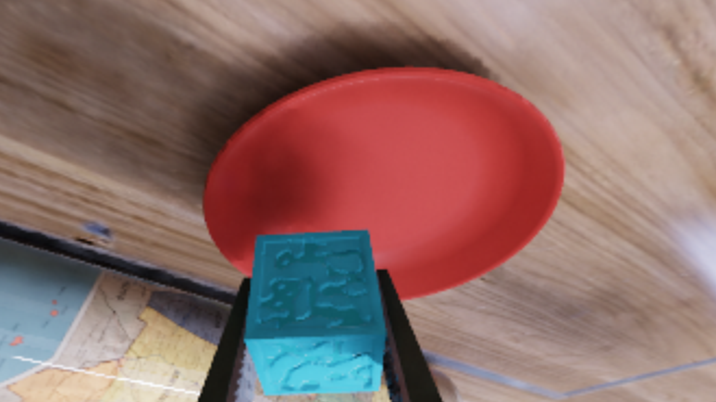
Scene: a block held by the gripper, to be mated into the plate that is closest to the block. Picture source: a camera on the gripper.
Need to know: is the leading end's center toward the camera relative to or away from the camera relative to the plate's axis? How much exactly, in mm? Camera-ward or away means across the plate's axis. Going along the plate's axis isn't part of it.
away, 4.2 mm
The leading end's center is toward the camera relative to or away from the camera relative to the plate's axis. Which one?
away
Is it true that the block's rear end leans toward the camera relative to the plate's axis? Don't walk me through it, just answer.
yes
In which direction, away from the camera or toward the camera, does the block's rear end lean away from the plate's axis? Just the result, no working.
toward
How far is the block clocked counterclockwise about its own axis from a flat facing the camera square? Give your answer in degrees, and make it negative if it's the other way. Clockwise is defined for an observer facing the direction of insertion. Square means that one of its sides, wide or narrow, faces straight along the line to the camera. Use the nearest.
+2.3
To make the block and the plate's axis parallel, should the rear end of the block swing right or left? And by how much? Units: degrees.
left, 0.9°
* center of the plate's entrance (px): (375, 226)
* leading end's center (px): (315, 267)
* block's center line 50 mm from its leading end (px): (318, 368)
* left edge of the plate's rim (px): (215, 239)
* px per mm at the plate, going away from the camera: 1.2
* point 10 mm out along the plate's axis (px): (378, 242)
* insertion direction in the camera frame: [0.00, -0.75, 0.66]
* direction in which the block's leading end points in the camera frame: [0.00, -0.68, 0.73]
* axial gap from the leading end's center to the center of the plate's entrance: 18.9 mm
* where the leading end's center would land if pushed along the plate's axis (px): (314, 236)
